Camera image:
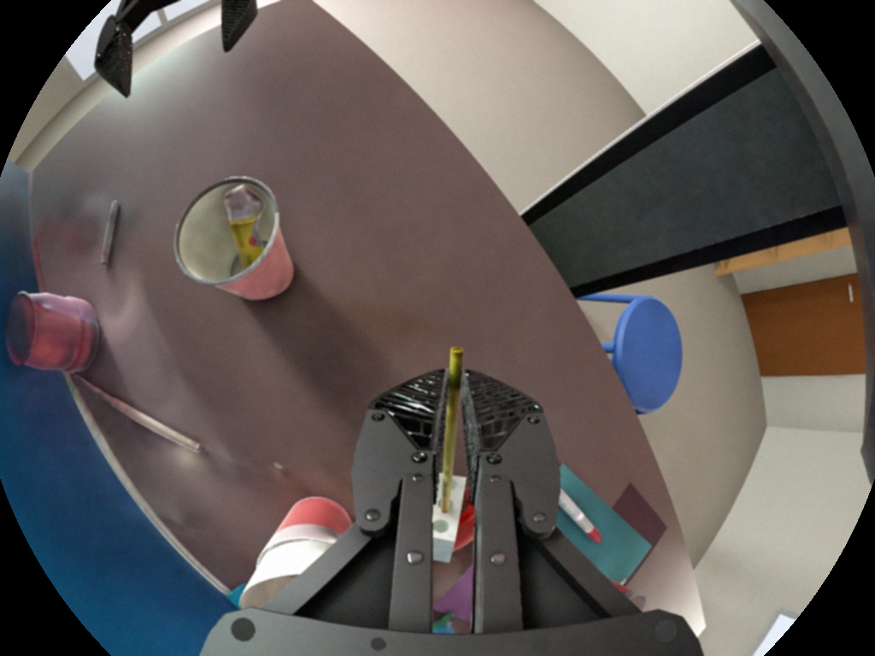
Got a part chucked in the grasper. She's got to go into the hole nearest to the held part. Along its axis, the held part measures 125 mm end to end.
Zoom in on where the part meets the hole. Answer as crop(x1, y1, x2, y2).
crop(400, 480, 500, 580)
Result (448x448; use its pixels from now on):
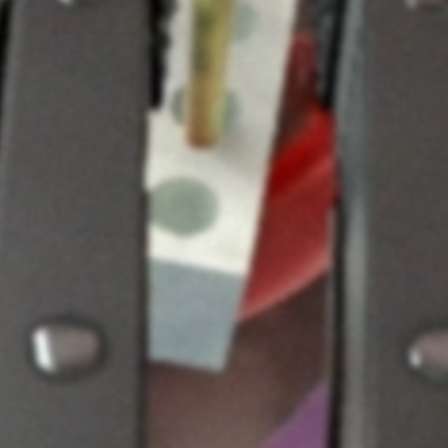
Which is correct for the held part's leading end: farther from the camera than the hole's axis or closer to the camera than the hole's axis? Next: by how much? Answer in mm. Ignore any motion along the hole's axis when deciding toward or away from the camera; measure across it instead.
Closer, 7 mm
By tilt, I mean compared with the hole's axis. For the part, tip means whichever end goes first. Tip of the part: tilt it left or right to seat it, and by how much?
Left by 3°
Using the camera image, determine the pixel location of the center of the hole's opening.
(205, 107)
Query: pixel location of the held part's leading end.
(202, 135)
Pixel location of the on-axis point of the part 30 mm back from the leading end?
(212, 17)
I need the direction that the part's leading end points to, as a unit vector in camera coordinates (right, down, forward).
[-0.03, 0.93, 0.37]
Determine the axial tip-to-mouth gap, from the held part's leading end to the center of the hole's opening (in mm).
1 mm
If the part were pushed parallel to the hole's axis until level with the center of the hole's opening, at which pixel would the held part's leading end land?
(201, 138)
